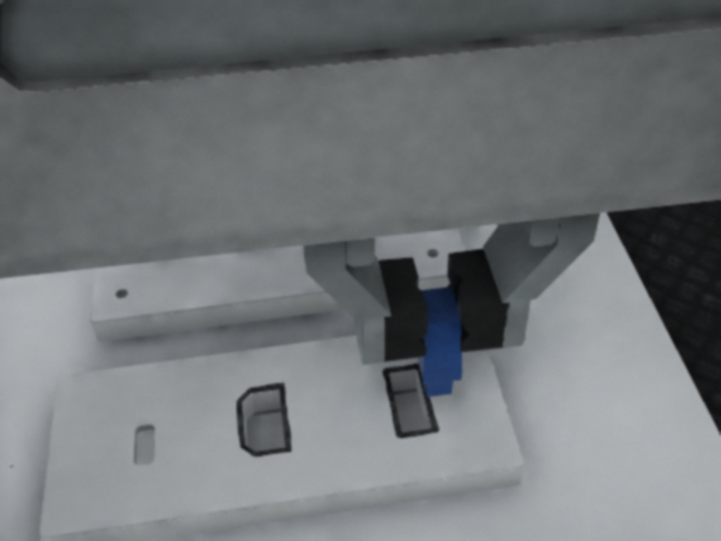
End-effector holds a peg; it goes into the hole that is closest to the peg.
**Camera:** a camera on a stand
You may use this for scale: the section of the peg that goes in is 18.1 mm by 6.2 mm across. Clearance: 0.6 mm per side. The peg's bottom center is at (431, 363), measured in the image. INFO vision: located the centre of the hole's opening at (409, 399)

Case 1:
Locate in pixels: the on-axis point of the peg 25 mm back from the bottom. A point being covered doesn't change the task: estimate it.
(438, 306)

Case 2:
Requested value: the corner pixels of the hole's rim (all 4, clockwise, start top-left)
(388, 371), (417, 368), (431, 428), (401, 433)

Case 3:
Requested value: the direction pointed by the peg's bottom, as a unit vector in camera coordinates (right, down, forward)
[0.01, 0.60, 0.80]

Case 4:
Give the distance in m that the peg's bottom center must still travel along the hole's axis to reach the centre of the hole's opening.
0.009 m

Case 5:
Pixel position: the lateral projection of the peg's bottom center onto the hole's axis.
(409, 377)

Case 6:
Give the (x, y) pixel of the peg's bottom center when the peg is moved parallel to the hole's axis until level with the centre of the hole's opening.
(431, 386)

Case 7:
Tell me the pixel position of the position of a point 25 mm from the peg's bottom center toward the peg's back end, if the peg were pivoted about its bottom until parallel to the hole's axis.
(433, 294)

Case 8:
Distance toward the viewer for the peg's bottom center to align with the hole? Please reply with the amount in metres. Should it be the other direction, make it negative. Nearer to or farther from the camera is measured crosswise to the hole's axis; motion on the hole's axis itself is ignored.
0.004

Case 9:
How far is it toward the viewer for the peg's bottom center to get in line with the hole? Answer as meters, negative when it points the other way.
0.004

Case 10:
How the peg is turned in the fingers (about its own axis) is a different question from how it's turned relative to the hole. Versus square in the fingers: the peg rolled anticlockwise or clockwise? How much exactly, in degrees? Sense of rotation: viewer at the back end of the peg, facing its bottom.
Anticlockwise, 0.1°

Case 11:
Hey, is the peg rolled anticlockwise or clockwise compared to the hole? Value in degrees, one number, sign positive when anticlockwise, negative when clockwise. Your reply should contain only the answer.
0.1

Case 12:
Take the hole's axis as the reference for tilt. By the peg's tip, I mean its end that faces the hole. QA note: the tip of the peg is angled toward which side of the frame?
Left

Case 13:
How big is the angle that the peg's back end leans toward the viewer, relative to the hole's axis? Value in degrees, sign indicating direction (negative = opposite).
8.2

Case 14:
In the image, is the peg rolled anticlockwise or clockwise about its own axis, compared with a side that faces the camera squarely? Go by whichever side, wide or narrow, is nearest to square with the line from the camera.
Anticlockwise
